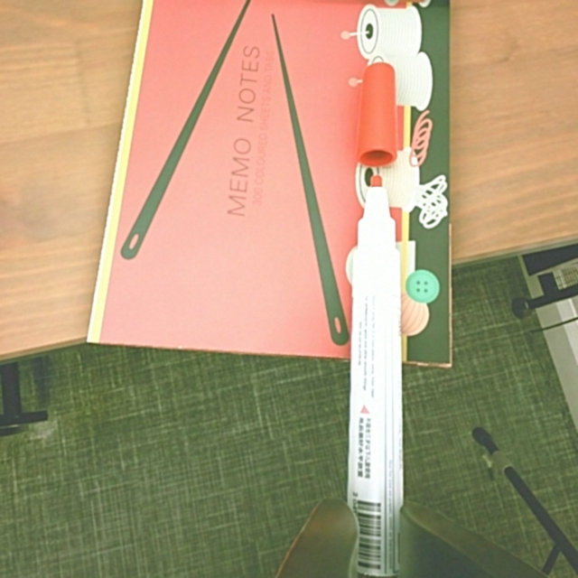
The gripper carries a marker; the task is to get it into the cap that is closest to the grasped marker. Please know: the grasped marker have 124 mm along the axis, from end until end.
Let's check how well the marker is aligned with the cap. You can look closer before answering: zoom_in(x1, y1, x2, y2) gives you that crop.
zoom_in(310, 100, 470, 260)
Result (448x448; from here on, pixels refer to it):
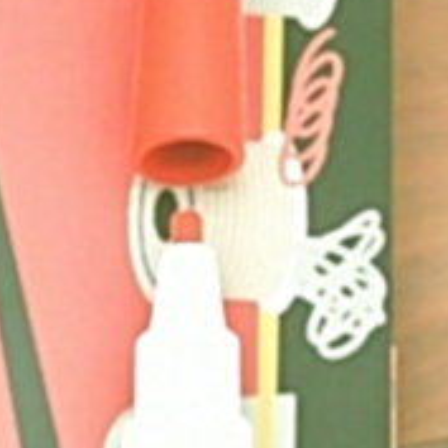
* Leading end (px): [188, 213]
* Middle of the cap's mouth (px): [186, 161]
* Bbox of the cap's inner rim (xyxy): [139, 139, 234, 183]
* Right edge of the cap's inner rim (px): [234, 160]
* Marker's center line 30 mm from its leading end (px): [186, 437]
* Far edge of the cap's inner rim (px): [186, 183]
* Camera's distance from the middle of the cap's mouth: 17.5 cm
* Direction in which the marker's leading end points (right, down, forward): [0.06, -0.97, 0.24]
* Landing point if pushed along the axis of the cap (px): [190, 147]
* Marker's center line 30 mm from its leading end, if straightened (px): [180, 441]

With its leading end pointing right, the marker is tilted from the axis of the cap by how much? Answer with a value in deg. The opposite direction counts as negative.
-1

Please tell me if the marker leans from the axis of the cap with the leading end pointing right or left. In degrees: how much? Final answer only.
Left, 1°

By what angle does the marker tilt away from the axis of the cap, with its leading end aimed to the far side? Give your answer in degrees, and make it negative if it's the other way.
4

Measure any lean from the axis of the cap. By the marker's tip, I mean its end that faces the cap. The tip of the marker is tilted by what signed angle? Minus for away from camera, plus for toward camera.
-4°

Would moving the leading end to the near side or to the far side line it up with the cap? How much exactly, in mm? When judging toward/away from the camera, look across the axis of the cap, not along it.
Far side, 3.8 mm

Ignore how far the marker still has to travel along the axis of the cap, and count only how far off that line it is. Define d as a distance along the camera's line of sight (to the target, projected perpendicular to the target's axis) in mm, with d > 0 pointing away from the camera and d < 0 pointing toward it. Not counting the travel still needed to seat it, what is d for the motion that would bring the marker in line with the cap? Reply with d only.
3.8
